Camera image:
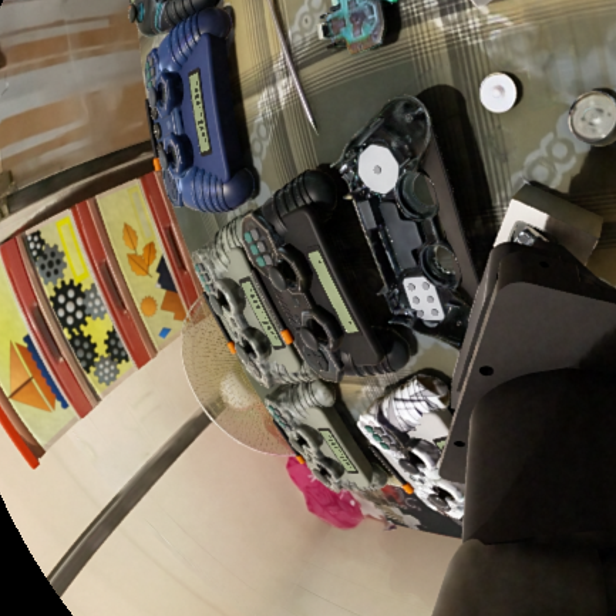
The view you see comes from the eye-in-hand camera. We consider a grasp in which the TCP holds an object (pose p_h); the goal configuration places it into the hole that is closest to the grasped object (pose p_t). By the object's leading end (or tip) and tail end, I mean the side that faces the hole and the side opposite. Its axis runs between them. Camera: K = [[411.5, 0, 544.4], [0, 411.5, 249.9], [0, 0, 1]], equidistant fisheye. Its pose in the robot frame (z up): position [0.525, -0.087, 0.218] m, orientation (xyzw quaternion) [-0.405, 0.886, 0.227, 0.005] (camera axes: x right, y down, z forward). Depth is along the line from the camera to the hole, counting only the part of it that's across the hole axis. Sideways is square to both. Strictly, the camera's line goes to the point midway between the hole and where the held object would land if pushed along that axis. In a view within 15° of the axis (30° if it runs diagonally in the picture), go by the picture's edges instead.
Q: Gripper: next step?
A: Turn the object 14° counterclockwise, as seen from its tail end. Shift the object 1.8 mm left. Then push it straight in.

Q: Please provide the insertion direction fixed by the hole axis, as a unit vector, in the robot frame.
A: [0.00, 0.00, -1.00]

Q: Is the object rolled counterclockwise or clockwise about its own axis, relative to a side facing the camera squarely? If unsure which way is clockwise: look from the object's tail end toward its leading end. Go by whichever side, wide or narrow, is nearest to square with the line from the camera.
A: Clockwise

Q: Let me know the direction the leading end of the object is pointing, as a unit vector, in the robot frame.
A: [0.00, -0.01, -1.00]
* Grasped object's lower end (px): (535, 242)
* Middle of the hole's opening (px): (532, 241)
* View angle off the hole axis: 26°
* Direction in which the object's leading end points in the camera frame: [0.20, -0.40, 0.89]
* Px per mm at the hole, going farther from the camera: 1.8
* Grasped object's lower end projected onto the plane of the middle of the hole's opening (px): (535, 242)
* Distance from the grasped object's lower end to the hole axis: 1.8 mm
